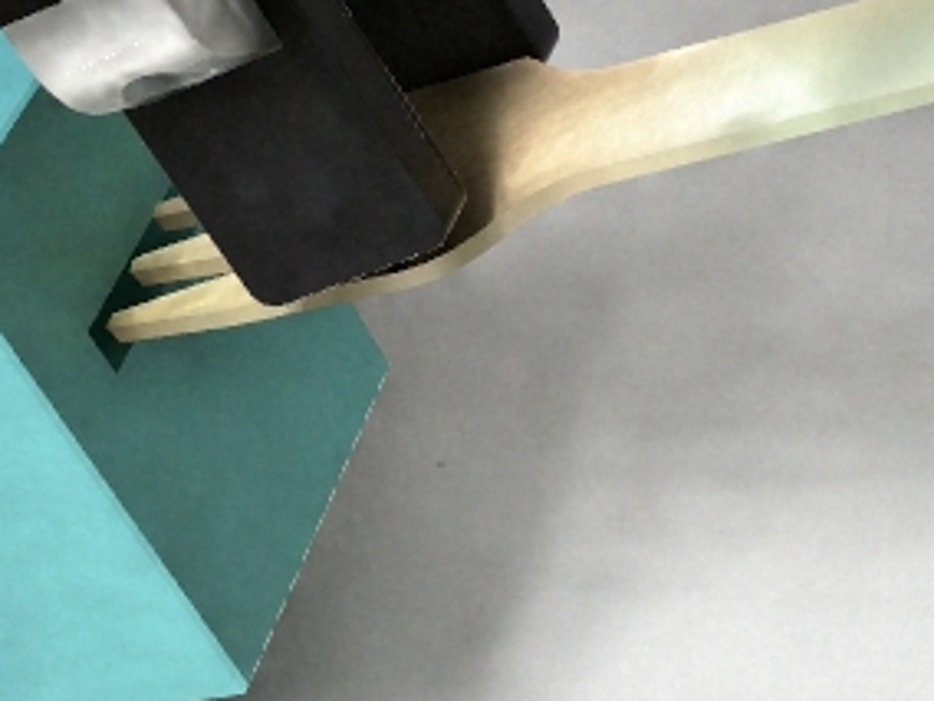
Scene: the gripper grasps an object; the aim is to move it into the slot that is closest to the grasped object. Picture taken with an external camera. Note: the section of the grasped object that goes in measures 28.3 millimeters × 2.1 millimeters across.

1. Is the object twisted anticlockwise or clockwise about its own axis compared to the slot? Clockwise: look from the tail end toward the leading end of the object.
anticlockwise
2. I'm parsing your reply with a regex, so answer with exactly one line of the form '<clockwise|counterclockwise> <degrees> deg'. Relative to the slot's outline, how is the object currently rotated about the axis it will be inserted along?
counterclockwise 7 deg
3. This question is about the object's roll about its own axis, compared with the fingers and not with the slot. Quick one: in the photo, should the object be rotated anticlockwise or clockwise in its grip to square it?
It should be rotated clockwise in its grip.
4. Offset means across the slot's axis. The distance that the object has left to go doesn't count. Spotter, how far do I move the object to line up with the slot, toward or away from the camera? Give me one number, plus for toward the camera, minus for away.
-2 mm
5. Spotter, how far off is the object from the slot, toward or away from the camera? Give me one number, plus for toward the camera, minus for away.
+2 mm
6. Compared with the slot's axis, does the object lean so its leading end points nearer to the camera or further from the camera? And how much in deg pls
further, 1 degree
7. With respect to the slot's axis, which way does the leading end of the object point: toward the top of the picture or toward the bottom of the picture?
down
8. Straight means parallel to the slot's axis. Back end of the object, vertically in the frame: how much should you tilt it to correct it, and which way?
2°, down
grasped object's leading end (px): [148, 244]
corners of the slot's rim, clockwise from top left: [201, 132], [226, 173], [116, 374], [87, 331]
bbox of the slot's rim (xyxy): [87, 132, 226, 374]
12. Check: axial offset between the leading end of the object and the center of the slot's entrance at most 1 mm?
yes
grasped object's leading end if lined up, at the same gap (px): [162, 248]
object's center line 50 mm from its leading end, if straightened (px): [593, 147]
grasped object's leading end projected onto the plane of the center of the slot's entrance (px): [146, 245]
